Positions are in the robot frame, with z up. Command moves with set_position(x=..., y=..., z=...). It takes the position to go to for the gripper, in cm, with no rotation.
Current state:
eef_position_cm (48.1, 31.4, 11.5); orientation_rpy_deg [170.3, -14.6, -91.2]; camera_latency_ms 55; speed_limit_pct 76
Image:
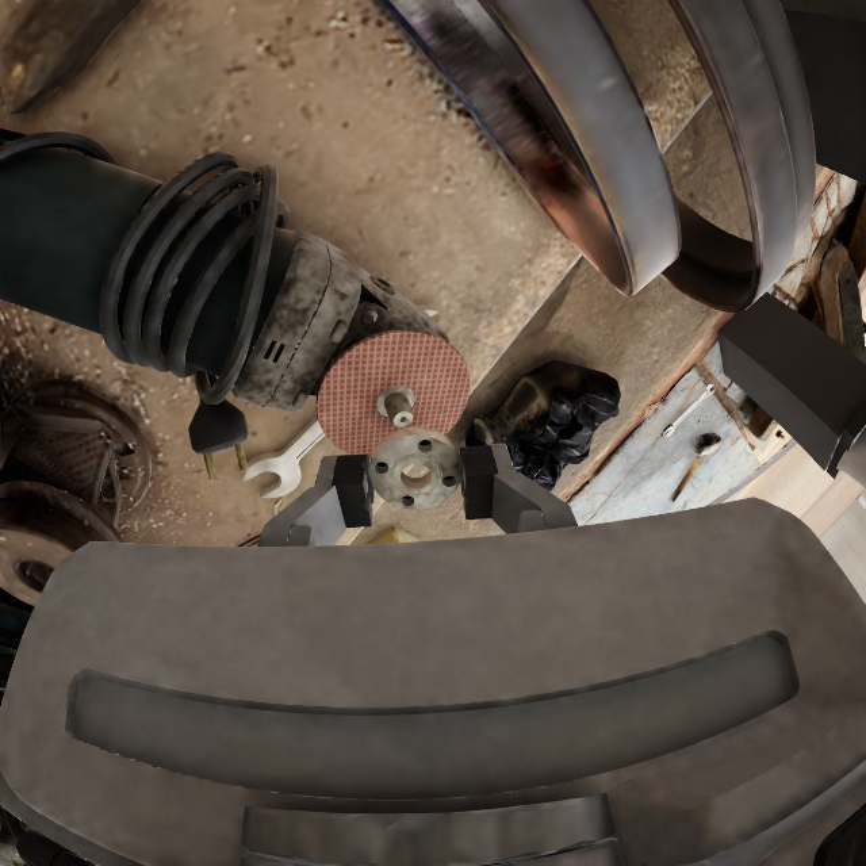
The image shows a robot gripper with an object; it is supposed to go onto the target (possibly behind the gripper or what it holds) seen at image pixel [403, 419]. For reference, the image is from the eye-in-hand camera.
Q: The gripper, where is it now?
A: (48.1, 31.4, 11.5)
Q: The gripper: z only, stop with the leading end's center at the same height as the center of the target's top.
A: set_position(x=48.1, y=31.4, z=8.8)
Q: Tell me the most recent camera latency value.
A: 55 ms
